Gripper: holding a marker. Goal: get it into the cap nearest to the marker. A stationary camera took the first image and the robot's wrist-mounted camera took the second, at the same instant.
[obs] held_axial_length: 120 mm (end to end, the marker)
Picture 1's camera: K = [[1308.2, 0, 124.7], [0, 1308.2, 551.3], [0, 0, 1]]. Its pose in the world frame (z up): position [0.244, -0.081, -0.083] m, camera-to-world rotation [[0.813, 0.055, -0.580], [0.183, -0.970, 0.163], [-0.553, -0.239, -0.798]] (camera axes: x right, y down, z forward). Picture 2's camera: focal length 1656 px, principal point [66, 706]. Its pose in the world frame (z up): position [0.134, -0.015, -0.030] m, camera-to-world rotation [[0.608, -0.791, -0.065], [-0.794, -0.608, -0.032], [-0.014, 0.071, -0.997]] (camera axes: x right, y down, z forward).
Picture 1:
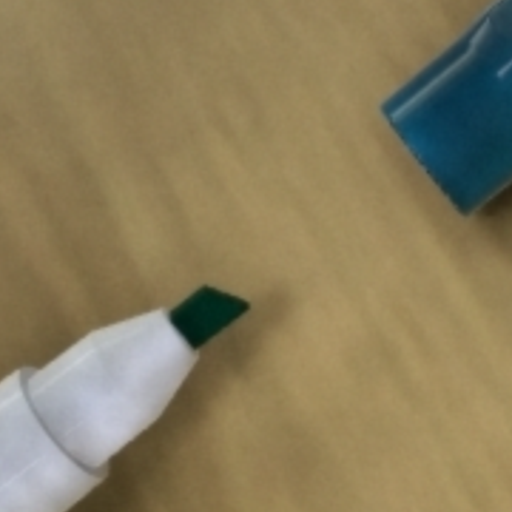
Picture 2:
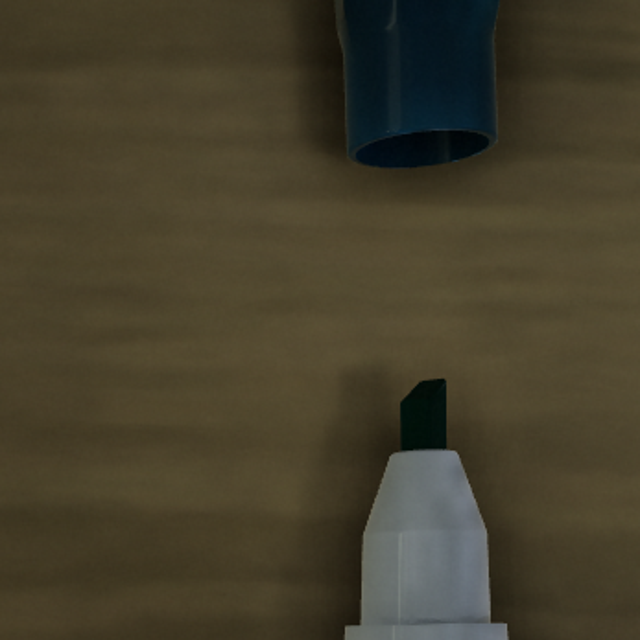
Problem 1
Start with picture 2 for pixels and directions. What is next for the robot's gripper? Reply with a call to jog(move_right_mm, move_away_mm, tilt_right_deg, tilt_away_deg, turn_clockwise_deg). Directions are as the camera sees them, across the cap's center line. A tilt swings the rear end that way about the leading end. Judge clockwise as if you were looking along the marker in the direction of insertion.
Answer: jog(0.3, 1.6, 2, 2, 0)
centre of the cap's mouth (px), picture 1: [421, 163]
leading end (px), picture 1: [241, 295]
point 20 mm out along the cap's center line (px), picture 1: [269, 289]
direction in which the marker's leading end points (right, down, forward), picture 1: [0.77, -0.55, -0.32]
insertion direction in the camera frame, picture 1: [0.75, -0.58, -0.33]
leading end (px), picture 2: [426, 377]
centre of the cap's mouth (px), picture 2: [421, 149]
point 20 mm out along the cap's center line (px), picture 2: [429, 352]
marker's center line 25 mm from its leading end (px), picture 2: [429, 629]
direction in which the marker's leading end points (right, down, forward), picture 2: [-0.02, -1.00, -0.04]
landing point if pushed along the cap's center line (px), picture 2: [418, 145]
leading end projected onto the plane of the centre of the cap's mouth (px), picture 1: [413, 152]
